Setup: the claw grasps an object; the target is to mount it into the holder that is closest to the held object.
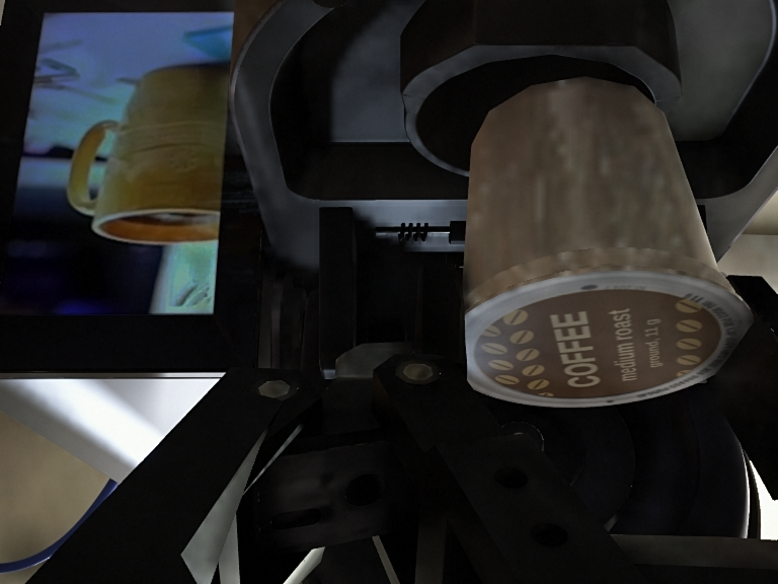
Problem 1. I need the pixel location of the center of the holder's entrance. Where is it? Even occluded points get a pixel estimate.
x=533, y=121
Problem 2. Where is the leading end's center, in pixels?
x=568, y=140
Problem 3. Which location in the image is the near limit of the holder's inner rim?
x=526, y=53
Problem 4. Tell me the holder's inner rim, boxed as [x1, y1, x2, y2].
[417, 52, 653, 177]
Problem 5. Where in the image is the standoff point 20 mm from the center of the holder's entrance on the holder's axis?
x=540, y=213
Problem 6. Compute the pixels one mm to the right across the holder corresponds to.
5.2
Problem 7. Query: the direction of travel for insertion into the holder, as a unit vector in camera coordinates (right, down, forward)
[0.00, -0.93, 0.36]
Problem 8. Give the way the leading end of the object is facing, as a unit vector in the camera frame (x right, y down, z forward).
[-0.01, -0.87, 0.49]
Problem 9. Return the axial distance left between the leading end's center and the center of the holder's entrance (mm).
6.1
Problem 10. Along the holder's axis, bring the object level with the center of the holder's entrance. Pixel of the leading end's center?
x=565, y=113
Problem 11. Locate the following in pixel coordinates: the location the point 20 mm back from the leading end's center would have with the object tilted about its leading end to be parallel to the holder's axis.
x=576, y=236
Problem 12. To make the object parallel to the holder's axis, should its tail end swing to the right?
No
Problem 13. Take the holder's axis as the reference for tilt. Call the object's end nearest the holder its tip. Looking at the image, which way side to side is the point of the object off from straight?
Left
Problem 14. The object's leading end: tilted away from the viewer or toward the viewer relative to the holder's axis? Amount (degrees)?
8° away
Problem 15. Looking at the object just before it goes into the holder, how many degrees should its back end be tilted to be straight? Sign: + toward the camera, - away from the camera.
-8°
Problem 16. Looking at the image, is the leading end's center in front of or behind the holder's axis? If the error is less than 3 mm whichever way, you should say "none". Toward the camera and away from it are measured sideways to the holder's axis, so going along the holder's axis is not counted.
none
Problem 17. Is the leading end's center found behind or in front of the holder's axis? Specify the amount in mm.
1.8 mm in front
